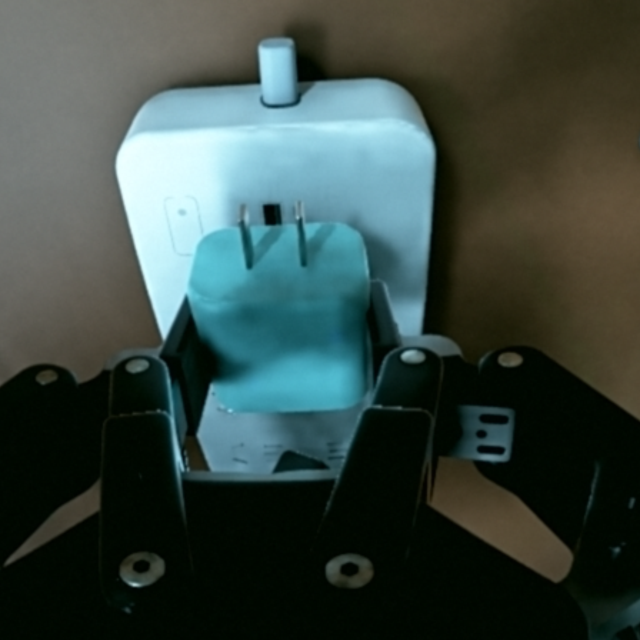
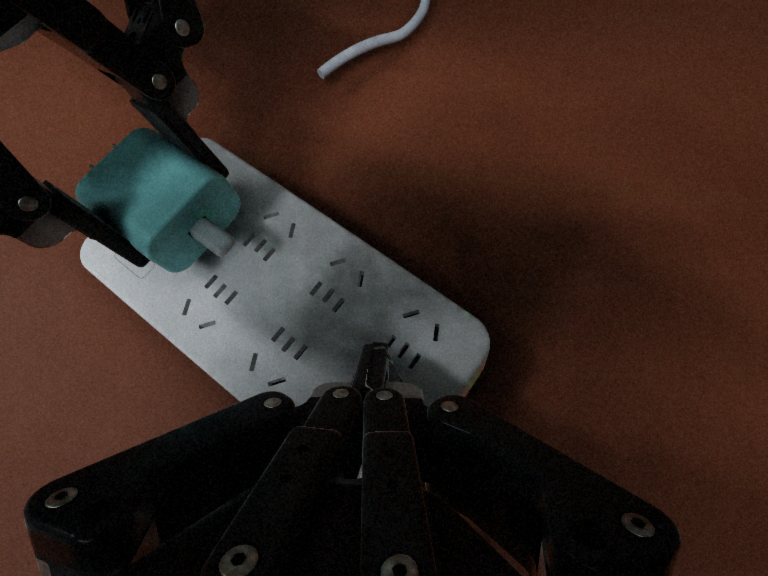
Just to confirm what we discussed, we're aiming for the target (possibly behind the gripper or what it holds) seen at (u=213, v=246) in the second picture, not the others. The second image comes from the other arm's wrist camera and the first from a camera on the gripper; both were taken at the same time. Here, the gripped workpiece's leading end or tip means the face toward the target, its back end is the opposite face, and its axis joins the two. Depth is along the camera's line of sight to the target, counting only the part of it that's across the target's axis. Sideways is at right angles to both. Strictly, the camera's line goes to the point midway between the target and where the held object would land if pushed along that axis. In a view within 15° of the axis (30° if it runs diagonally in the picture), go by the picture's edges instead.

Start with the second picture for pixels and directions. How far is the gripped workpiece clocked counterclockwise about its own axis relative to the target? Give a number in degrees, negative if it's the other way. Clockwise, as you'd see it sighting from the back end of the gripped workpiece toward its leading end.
0

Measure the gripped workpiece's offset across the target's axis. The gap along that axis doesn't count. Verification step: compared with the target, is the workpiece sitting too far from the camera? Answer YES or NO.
YES
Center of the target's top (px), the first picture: (286, 290)
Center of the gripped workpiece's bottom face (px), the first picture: (285, 283)
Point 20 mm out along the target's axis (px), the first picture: (285, 338)
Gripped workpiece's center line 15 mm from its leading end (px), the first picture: (285, 322)
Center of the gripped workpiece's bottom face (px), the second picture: (181, 217)
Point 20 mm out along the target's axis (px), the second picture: (191, 226)
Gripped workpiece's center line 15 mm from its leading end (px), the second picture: (161, 199)
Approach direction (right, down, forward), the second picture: [0.06, 0.33, 0.94]
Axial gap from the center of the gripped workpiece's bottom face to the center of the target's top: 12 mm
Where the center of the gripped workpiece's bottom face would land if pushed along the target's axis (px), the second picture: (194, 229)
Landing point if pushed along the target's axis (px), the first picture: (286, 255)
